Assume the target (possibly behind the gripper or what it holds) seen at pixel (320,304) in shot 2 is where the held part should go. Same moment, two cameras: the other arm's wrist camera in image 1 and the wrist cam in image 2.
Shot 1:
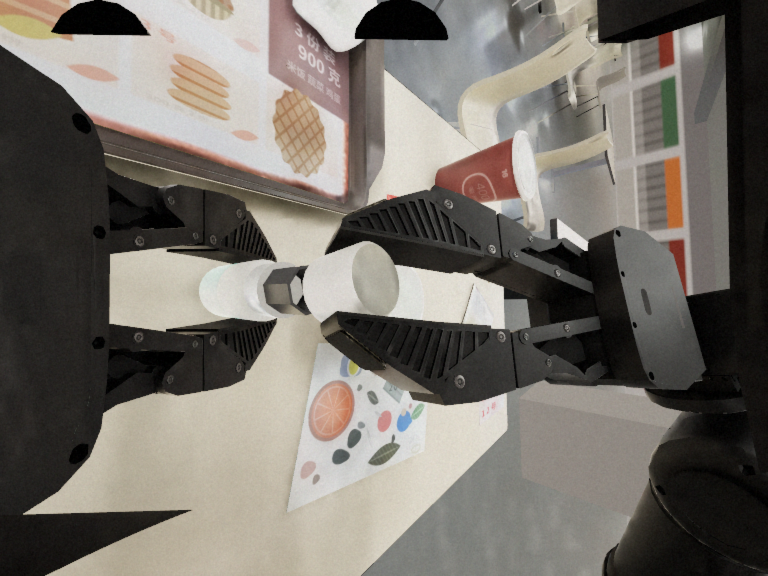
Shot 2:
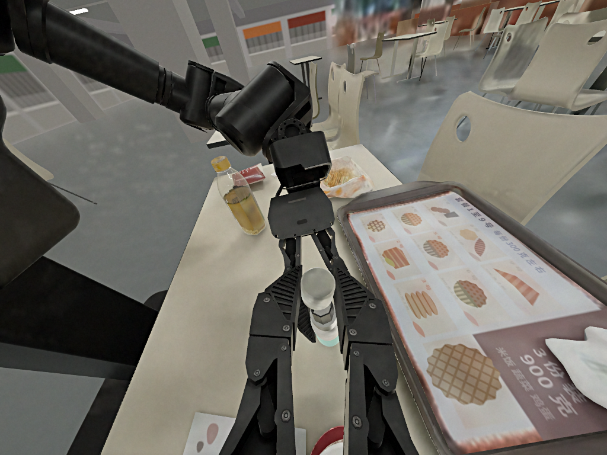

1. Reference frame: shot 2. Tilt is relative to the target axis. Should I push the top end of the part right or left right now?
Left
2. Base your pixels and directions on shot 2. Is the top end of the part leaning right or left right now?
Right
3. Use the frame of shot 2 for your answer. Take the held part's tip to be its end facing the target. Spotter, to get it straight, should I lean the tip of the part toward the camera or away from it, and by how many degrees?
Toward the camera, 3.9°
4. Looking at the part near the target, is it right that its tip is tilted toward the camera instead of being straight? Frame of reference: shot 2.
No
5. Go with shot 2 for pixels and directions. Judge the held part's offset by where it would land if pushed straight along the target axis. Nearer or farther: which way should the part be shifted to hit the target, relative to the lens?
Nearer
